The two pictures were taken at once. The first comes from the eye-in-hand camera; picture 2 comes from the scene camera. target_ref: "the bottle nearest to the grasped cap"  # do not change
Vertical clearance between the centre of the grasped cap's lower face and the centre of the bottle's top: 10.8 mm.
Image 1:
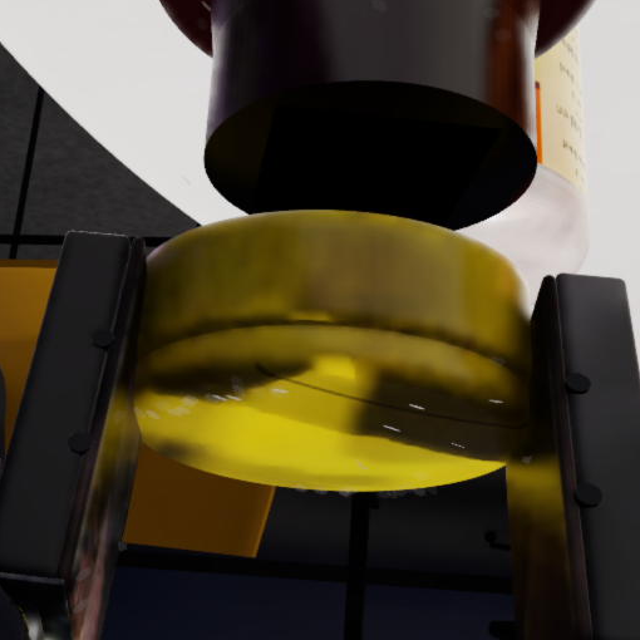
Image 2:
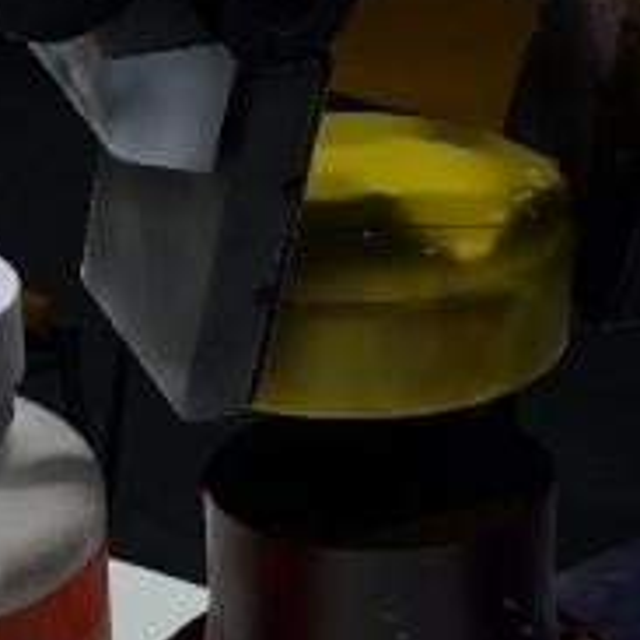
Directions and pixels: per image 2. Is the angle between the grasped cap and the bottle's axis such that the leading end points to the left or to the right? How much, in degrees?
left, 0.4°
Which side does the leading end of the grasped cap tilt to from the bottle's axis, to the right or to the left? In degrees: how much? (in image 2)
left, 0.4°
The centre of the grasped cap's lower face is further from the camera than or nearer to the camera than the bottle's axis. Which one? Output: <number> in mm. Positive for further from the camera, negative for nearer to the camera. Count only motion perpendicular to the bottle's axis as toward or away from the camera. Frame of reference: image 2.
9
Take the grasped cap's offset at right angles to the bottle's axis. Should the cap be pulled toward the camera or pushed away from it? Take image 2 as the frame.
pulled
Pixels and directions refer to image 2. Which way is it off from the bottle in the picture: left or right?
Left
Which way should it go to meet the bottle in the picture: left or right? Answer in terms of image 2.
Right
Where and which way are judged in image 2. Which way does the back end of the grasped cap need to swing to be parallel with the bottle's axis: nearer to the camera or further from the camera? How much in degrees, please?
further, 1.1°
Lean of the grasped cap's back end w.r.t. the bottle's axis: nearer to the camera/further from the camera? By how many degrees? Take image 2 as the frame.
nearer, 1.1°
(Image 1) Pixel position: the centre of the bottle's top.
(366, 170)
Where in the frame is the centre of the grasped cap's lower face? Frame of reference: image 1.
(328, 300)
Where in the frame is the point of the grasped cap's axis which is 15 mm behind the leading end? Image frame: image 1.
(323, 441)
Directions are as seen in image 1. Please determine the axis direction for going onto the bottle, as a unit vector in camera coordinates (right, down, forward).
[0.09, -0.92, 0.39]
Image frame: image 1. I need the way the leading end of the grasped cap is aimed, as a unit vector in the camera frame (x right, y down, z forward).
[0.09, -0.91, 0.41]
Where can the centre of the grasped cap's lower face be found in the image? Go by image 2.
(357, 328)
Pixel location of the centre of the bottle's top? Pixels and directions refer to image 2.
(380, 471)
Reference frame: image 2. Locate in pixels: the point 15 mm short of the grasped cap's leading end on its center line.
(356, 178)
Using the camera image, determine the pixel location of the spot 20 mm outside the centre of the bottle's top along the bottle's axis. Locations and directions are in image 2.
(378, 270)
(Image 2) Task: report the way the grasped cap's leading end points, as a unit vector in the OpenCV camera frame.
[-0.03, 0.91, 0.42]
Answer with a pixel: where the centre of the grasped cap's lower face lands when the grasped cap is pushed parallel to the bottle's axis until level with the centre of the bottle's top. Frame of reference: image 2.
(359, 432)
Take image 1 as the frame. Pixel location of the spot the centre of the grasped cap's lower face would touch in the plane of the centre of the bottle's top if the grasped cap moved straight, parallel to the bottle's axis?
(332, 207)
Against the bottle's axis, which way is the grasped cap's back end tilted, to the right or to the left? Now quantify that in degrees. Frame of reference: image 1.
right, 0.3°
